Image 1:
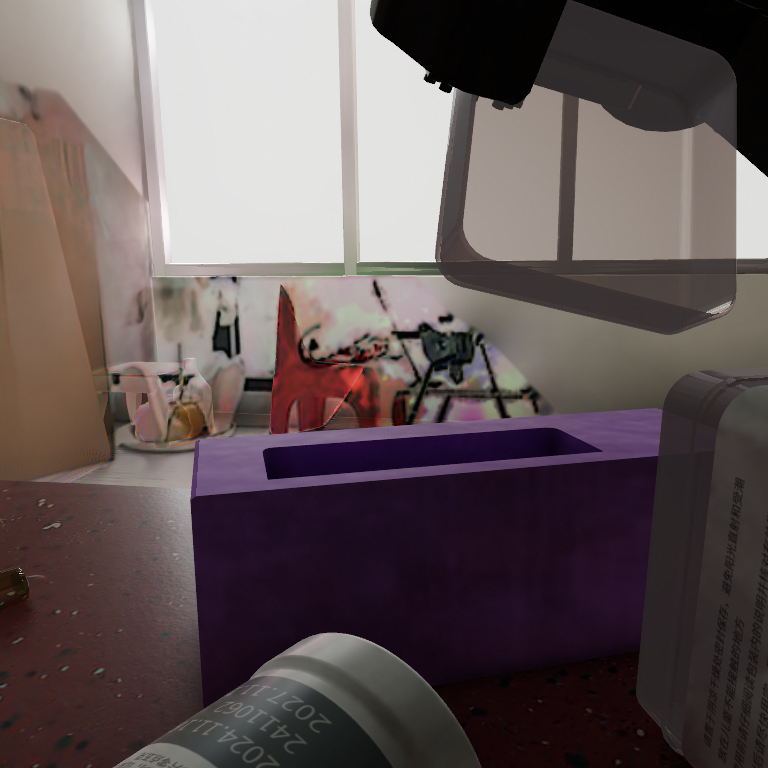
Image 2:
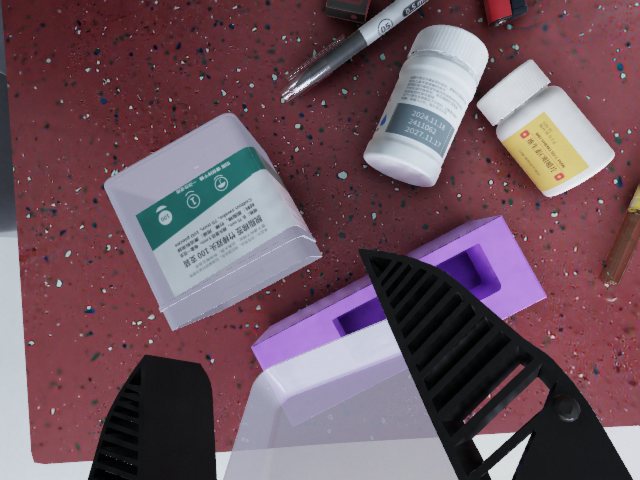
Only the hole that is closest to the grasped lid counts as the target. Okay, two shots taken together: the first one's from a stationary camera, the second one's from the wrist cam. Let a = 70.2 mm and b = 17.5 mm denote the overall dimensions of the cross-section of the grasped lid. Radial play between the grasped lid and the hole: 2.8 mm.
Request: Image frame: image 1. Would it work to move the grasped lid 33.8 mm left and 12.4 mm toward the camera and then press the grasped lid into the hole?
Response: Not yet. Swing the grasped lid's back end 3° left and 26° toward the camera, pivoting on its leading end. Then make that move, and slide it straight in.
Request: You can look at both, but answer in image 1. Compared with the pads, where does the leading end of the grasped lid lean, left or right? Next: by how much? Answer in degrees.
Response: 0°
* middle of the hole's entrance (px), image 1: (429, 449)
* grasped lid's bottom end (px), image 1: (582, 303)
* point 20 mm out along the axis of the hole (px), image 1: (430, 364)
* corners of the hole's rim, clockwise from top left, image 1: (260, 448), (555, 426), (603, 451), (267, 479)
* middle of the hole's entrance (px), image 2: (416, 304)
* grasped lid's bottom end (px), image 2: (344, 356)
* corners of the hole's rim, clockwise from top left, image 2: (331, 320), (479, 242), (504, 288), (355, 364)
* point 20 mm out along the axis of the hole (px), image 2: (425, 311)
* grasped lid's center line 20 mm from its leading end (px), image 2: (343, 398)
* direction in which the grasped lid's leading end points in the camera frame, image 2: [0.08, -0.43, 0.90]
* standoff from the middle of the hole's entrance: 32.9 mm
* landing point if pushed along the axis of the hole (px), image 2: (344, 335)
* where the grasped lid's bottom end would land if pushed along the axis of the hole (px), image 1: (575, 441)
